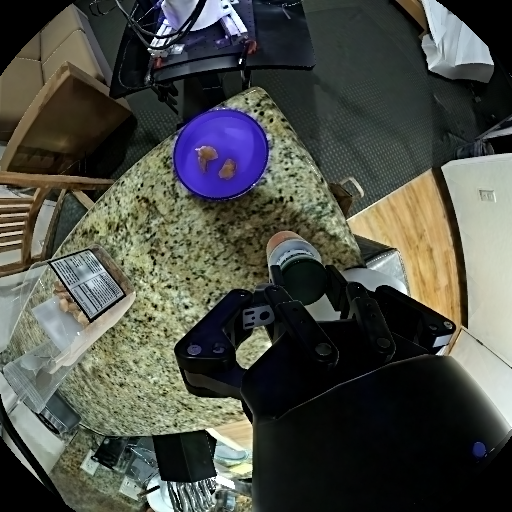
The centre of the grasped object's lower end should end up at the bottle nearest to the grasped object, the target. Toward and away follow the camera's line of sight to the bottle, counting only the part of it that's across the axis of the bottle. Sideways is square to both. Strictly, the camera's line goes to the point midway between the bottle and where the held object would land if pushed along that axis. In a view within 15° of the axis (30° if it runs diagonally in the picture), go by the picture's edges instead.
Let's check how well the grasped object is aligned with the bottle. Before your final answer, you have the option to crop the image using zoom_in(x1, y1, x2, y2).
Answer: zoom_in(250, 210, 350, 310)
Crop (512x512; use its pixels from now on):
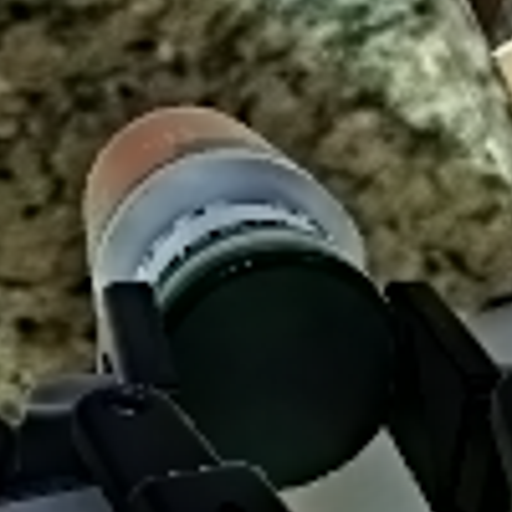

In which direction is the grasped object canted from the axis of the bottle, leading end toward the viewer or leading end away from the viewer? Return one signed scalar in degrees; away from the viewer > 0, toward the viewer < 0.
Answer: -4

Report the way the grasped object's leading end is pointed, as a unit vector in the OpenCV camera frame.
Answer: [0.01, -0.30, 0.95]

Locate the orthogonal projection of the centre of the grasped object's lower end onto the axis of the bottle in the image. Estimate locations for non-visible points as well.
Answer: (262, 344)

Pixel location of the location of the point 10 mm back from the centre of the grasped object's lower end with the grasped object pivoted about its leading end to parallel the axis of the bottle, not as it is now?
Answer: (272, 365)

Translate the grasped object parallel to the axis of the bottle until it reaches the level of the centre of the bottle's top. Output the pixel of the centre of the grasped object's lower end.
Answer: (254, 331)

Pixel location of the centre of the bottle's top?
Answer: (255, 332)

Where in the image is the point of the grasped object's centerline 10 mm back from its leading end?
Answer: (273, 370)

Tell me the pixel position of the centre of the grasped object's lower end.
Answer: (261, 343)

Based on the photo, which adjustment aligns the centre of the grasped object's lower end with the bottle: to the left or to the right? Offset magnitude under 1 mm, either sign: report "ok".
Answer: ok

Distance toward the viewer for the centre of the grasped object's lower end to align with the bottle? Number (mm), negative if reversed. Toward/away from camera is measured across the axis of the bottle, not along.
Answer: -0.3
